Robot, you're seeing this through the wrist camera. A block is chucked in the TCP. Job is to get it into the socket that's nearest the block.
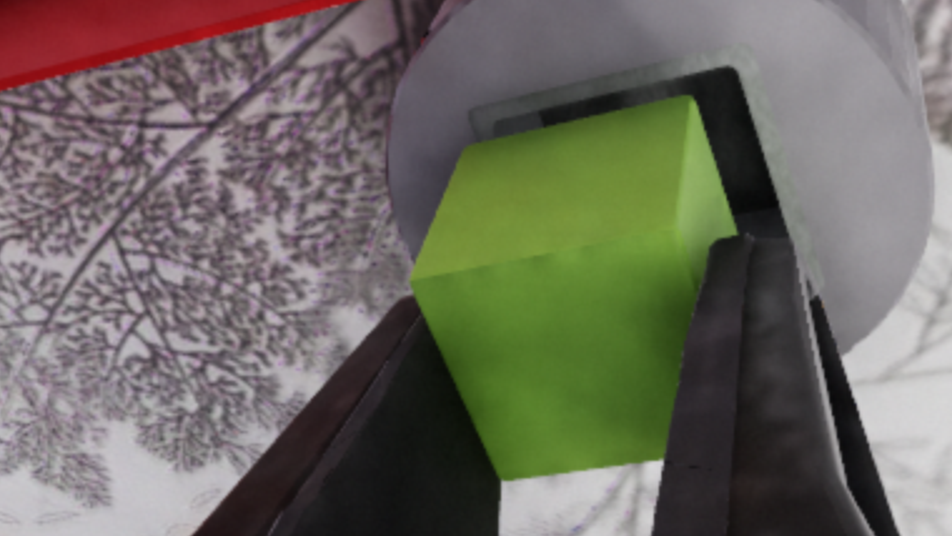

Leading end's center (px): [611, 217]
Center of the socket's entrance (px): [647, 200]
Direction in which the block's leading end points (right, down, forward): [0.19, -0.51, 0.84]
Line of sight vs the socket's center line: 33°
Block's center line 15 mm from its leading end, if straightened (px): [590, 302]
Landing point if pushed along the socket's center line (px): [611, 214]
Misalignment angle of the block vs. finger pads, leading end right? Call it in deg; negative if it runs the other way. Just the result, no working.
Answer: -1
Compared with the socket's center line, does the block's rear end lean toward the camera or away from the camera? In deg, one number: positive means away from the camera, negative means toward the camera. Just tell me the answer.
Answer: -1
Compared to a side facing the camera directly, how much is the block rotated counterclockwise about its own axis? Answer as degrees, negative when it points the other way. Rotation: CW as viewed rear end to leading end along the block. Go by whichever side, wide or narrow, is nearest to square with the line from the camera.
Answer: 27
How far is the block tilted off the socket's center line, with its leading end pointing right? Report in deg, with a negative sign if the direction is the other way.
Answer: -1
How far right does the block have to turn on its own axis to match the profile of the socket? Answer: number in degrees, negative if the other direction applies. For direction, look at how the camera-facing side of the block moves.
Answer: -1
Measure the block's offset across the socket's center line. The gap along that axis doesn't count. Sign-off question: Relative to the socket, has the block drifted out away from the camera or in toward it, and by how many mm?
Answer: Out away from the camera, 3 mm
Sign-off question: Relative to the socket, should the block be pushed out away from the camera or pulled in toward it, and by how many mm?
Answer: In toward the camera, 3 mm
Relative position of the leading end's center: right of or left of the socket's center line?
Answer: Left
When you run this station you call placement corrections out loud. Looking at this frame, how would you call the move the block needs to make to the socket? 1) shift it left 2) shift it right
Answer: 2
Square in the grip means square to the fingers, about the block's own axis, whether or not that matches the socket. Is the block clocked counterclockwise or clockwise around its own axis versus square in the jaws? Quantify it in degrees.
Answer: Counterclockwise, 1°
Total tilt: 1°
